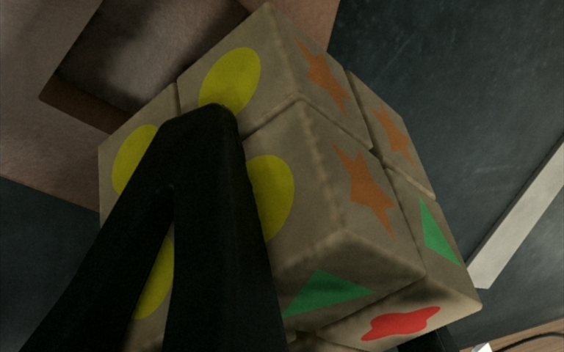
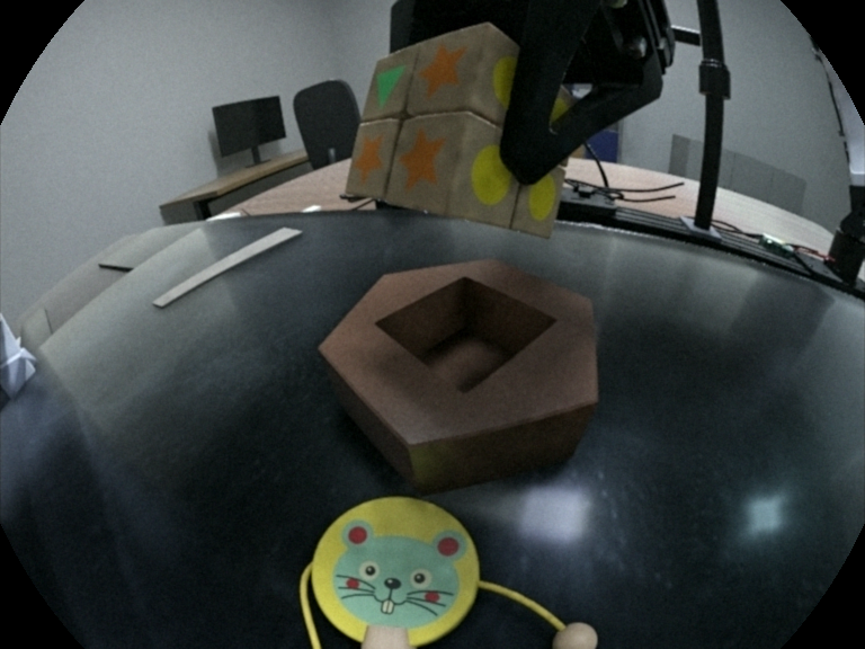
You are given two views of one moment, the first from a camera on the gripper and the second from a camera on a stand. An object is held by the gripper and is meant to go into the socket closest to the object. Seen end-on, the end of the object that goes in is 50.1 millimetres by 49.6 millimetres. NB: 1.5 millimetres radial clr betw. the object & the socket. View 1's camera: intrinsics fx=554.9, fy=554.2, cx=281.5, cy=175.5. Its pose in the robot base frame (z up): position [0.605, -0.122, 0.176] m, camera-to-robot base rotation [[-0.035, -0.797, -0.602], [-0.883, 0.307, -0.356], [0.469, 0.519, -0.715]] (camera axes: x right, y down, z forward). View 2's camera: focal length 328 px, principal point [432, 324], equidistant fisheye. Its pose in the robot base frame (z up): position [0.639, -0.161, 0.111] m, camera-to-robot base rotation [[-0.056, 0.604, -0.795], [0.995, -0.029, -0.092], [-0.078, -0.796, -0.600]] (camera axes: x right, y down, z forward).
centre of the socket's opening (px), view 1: [174, 66]
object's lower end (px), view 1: [257, 126]
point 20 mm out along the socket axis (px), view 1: [200, 96]
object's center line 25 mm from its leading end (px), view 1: [278, 219]
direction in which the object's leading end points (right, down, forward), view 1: [-0.20, -0.80, 0.57]
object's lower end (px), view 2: [446, 215]
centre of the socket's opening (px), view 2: [465, 321]
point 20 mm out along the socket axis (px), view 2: [464, 276]
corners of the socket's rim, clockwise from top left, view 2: [372, 323], [465, 275], [558, 319], [464, 395]
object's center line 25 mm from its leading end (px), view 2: [464, 141]
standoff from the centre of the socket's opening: 43.4 mm
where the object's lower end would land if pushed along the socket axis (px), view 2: [453, 324]
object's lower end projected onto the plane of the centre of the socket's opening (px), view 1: [190, 56]
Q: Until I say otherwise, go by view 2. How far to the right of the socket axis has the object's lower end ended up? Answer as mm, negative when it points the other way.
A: -5.0
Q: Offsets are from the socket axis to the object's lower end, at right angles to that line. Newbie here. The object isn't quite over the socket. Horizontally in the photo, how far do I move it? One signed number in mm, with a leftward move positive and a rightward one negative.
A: -5.0 mm
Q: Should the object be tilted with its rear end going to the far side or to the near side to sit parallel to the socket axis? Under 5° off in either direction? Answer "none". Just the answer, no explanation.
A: near side
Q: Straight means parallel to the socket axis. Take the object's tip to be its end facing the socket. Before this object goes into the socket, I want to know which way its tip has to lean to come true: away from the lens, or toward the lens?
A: Away from the lens
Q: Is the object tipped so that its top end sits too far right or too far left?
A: right
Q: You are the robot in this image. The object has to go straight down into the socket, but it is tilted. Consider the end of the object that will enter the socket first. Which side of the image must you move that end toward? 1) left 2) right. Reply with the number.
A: 2
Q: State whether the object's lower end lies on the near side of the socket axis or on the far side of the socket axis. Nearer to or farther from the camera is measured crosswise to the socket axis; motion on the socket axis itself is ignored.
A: near side
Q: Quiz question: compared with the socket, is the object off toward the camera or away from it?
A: Toward it
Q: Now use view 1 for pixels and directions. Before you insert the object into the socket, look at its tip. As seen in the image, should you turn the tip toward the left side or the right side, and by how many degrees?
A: The left side, 15 degrees
